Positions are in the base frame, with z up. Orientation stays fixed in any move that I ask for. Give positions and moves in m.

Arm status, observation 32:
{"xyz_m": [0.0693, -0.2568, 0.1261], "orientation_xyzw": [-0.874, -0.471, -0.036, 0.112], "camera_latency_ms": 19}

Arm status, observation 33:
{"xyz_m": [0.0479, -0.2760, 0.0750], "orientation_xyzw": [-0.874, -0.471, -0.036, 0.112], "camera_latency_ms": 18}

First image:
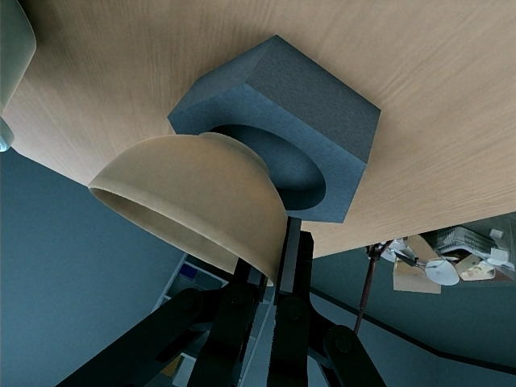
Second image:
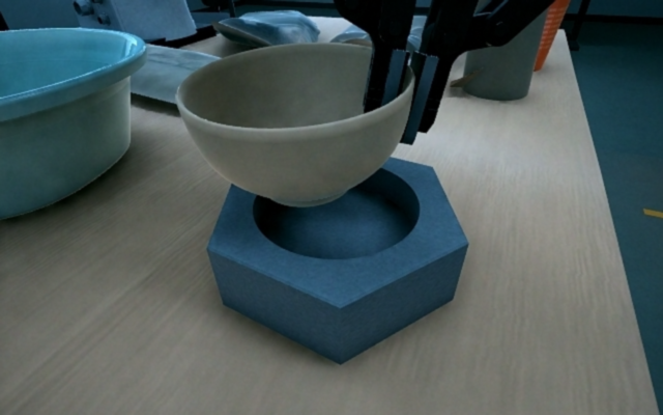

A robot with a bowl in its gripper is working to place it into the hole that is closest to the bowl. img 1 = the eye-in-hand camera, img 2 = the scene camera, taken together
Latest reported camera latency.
18 ms
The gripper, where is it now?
[0.0479, -0.2760, 0.0750]
